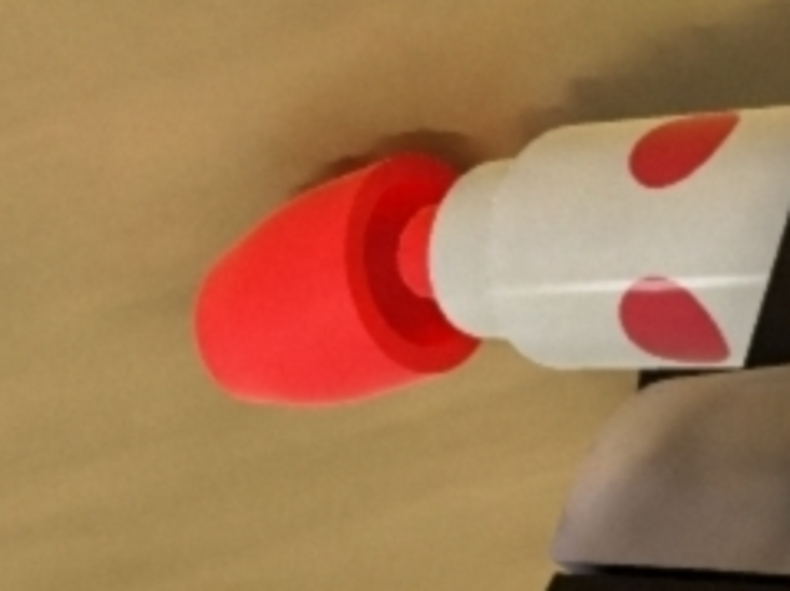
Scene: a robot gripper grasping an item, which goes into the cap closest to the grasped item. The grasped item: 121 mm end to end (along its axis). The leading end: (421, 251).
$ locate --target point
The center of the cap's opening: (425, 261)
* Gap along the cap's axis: 3.9 mm
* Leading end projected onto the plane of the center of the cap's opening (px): (383, 265)

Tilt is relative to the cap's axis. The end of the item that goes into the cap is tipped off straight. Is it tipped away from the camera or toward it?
away
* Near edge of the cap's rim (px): (366, 282)
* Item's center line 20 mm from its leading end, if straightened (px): (629, 176)

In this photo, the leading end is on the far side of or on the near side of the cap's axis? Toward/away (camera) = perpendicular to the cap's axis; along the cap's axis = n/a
Near side

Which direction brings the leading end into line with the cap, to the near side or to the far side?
Far side
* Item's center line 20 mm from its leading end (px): (617, 241)

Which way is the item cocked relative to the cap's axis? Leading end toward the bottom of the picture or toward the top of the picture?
Up
